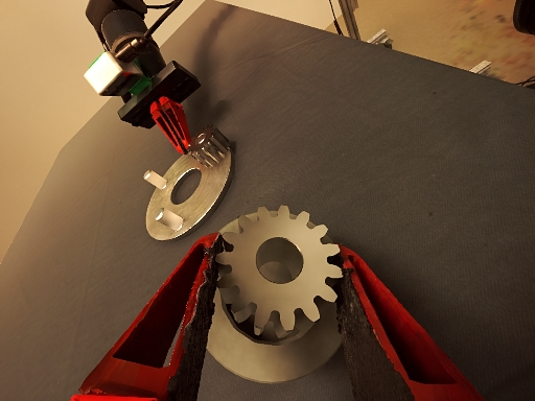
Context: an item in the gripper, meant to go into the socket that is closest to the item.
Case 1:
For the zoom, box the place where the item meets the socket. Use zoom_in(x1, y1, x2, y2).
zoom_in(170, 160, 410, 400)
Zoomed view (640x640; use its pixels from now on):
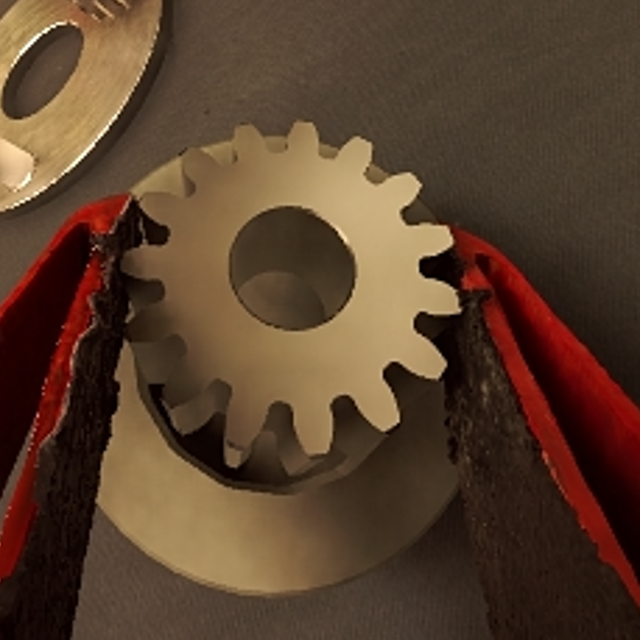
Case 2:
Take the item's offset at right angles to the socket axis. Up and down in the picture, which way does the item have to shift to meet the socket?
Down
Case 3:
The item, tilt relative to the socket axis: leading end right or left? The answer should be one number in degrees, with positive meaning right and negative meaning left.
-1.7
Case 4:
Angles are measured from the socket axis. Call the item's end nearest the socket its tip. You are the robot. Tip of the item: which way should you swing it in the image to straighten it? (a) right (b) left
a
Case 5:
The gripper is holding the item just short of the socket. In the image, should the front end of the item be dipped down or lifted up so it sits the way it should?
up
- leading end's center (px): (277, 319)
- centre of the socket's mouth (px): (273, 333)
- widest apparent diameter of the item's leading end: 281 px
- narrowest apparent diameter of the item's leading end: 270 px
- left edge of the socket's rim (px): (131, 333)
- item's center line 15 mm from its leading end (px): (285, 290)
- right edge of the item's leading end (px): (413, 321)
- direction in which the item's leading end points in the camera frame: [-0.05, 0.53, 0.84]
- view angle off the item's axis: 15.3°
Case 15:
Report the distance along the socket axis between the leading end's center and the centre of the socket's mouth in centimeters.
Can't tell exactly from nearly end-on: roughly 1 to 2.3 cm. A side view would settle it.
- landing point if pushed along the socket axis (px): (273, 329)
